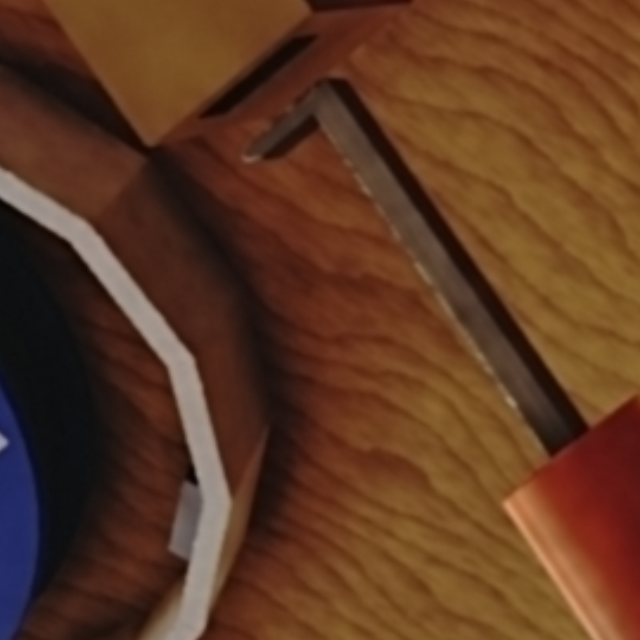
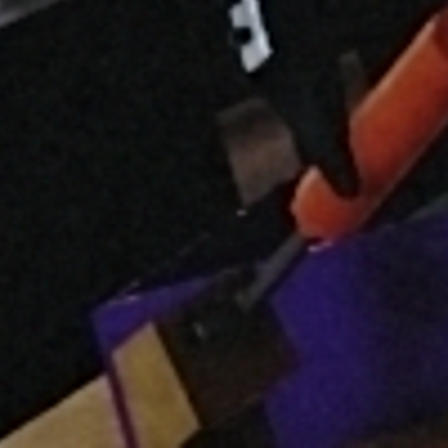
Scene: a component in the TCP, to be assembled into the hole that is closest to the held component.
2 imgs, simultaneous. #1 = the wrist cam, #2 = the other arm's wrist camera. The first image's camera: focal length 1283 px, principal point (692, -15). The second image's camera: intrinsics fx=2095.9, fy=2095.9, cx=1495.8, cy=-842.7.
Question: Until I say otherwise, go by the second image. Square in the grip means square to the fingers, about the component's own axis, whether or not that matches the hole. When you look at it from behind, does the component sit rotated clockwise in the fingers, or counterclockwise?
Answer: counterclockwise
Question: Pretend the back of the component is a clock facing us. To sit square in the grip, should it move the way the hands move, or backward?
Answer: It should move the way the hands move, 6°.
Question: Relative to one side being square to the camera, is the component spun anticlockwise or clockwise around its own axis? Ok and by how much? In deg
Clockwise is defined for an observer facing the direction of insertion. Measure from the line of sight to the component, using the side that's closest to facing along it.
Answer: clockwise, 27°
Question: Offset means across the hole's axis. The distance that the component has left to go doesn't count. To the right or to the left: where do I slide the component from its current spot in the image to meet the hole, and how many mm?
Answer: To the left, 2 mm
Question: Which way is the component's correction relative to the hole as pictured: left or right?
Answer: Left
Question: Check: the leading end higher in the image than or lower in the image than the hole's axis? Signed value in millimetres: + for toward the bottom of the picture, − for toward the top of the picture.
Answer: 2
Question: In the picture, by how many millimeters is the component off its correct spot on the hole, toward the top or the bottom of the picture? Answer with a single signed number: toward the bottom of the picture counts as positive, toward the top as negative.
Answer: +2 mm
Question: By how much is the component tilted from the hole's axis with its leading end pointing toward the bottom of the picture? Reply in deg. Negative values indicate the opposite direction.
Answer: 7
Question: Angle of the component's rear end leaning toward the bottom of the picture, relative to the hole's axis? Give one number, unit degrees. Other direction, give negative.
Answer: -7
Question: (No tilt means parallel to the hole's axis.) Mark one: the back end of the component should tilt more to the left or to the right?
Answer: right
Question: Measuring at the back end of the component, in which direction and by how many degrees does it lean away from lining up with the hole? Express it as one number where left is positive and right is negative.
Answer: +5°
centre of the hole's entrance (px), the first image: (258, 76)
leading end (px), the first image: (292, 114)
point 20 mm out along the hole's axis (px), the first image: (358, 215)
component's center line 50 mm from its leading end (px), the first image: (537, 472)
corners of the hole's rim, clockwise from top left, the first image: (196, 119), (293, 38), (320, 34), (226, 112)
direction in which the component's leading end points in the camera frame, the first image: [-0.61, -0.76, 0.23]
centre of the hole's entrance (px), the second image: (212, 316)
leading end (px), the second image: (224, 320)
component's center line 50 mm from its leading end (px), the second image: (310, 214)
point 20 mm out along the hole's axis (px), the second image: (248, 286)
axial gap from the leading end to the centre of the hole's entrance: 5 mm
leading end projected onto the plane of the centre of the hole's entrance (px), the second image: (214, 328)
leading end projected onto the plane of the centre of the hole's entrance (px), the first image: (266, 77)
